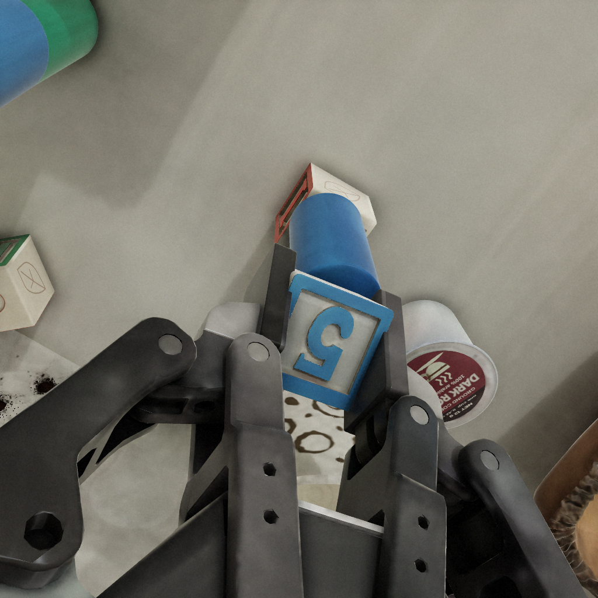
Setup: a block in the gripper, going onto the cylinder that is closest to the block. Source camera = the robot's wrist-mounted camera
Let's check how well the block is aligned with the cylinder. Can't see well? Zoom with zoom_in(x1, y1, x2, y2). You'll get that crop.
zoom_in(160, 160, 470, 470)
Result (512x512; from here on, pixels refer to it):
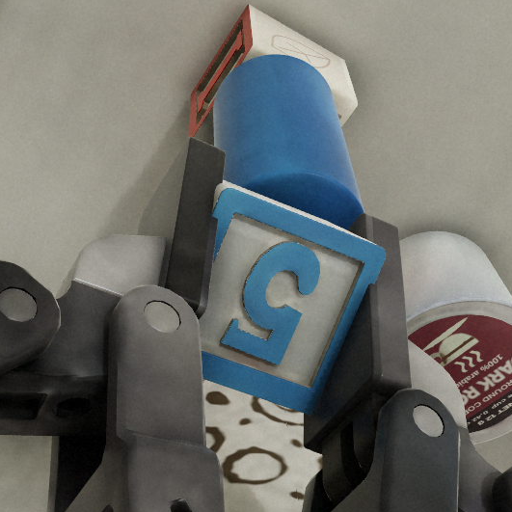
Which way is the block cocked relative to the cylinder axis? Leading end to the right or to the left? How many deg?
left, 12°
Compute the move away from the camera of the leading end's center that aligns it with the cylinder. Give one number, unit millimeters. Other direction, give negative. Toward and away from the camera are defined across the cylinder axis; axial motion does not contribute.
-0.4
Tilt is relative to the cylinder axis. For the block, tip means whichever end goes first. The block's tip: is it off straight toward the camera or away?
Away, by 20°.
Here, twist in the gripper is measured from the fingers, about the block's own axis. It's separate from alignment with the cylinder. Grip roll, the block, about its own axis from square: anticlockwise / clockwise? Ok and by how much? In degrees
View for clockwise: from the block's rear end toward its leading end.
anticlockwise, 1°
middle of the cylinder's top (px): (292, 238)
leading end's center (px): (233, 270)
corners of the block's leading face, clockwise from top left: (191, 166), (334, 223), (273, 369), (130, 318)
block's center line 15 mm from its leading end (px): (251, 288)
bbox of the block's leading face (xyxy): [130, 166, 334, 369]
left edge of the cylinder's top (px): (216, 245)
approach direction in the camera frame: [-0.02, -0.51, 0.86]
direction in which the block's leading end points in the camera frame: [-0.20, -0.16, 0.97]
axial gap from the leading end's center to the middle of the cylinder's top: 8.7 mm
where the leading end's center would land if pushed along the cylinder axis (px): (232, 245)
